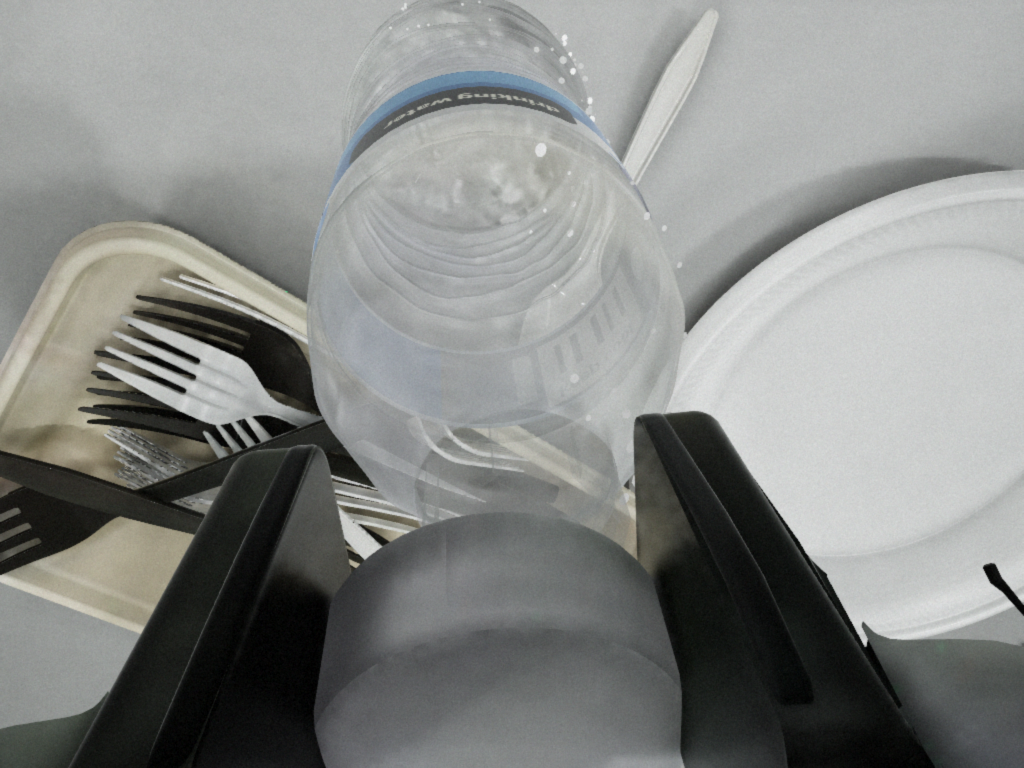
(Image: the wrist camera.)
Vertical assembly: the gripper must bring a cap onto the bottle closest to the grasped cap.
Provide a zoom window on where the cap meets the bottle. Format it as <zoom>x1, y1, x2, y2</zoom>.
<zoom>150, 138, 780, 768</zoom>
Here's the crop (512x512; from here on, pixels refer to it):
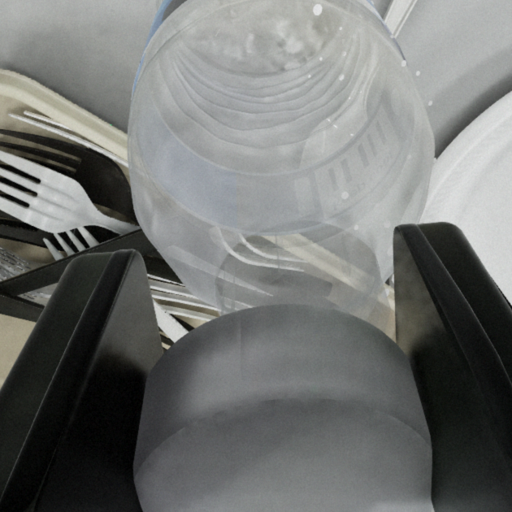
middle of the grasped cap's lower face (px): (280, 401)
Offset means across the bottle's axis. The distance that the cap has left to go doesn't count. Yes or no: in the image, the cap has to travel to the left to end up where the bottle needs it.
No
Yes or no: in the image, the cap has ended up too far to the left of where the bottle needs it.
Yes
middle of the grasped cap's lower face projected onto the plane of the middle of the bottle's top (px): (271, 293)
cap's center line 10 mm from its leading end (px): (286, 485)
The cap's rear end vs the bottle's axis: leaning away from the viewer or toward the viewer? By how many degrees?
0°
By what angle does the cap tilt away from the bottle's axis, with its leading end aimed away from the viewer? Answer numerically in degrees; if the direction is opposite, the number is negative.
0
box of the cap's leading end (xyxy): [141, 298, 414, 483]
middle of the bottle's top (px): (303, 332)
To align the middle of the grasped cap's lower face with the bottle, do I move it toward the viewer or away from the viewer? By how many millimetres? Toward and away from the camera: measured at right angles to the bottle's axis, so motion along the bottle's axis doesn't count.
away, 8 mm
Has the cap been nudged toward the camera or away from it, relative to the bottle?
Toward it
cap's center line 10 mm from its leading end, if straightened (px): (287, 485)
